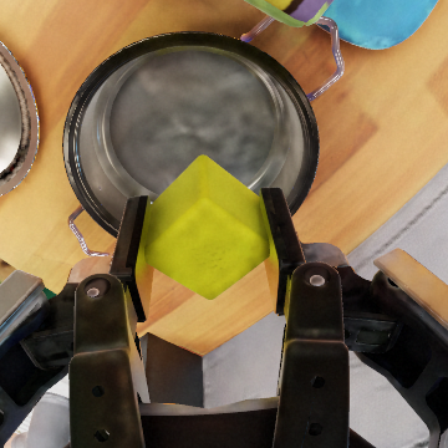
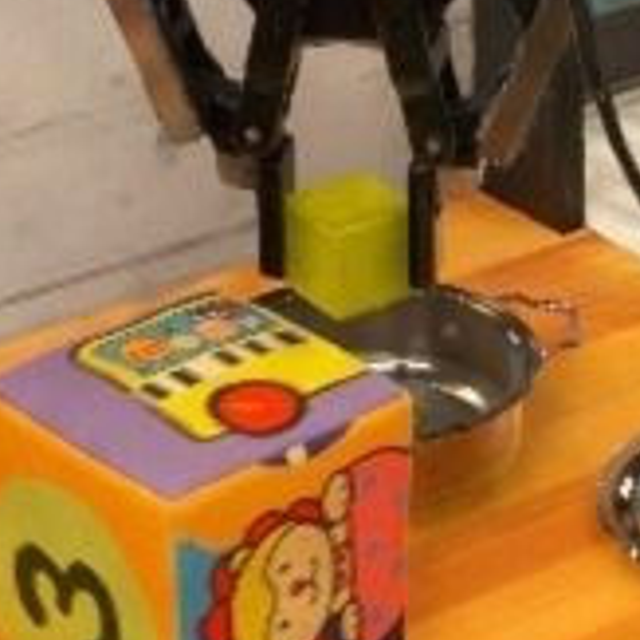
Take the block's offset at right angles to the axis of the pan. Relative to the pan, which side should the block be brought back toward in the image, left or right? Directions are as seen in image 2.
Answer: Right
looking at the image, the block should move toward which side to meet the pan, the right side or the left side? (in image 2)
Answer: the right side
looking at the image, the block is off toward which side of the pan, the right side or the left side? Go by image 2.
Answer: the left side
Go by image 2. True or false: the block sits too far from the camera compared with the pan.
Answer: True
